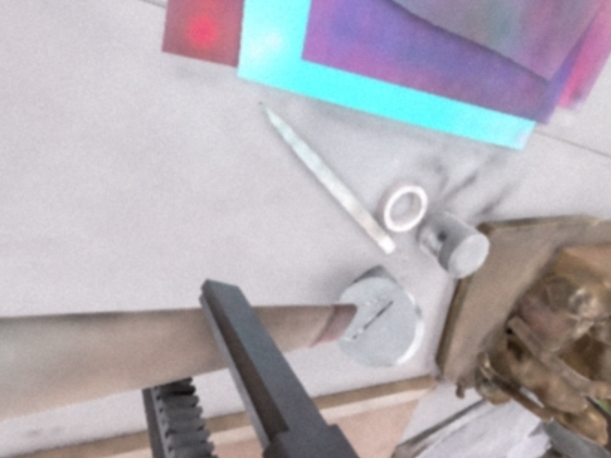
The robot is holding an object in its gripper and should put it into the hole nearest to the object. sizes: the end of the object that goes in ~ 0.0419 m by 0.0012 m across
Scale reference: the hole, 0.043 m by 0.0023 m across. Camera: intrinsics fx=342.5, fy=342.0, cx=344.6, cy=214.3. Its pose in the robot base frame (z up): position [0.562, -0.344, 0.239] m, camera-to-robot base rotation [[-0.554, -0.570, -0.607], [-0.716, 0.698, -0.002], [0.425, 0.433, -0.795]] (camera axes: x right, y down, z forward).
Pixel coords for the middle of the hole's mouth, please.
[372, 320]
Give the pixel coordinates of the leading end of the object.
[370, 318]
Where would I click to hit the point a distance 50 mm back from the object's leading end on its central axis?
[341, 322]
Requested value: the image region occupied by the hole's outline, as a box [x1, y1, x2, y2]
[353, 301, 392, 338]
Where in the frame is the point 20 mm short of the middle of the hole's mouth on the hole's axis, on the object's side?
[365, 317]
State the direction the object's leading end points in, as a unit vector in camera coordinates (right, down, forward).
[0.42, 0.22, 0.88]
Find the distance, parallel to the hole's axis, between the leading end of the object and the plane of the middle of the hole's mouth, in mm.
Can't tell exactly from this far: about 5 to 35 mm. A closer look would settle it.
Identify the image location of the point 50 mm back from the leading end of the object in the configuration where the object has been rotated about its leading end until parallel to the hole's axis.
[347, 310]
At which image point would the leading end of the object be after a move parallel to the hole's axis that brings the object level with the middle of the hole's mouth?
[377, 320]
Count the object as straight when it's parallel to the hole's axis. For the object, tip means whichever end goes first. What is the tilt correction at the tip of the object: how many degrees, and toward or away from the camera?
2° away from the camera
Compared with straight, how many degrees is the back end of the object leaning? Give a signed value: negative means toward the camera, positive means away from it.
+2°
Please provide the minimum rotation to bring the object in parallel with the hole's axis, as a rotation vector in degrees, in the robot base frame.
[3, 3, -8]
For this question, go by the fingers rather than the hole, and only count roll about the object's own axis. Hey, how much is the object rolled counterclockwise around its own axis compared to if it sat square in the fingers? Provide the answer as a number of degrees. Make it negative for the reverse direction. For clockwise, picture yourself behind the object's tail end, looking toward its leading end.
+1
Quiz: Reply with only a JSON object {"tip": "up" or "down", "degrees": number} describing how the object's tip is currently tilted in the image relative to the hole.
{"tip": "up", "degrees": 9}
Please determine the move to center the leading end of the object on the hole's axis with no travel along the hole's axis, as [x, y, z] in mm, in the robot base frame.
[1.0, 2.2, -2.4]
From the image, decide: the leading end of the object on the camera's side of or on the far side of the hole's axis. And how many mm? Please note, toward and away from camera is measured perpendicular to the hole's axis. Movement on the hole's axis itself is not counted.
camera's side, 3.4 mm
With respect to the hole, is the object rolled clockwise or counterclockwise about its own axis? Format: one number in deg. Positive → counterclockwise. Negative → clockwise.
+8
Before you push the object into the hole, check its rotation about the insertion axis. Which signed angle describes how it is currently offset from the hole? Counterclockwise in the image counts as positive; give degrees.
+8°
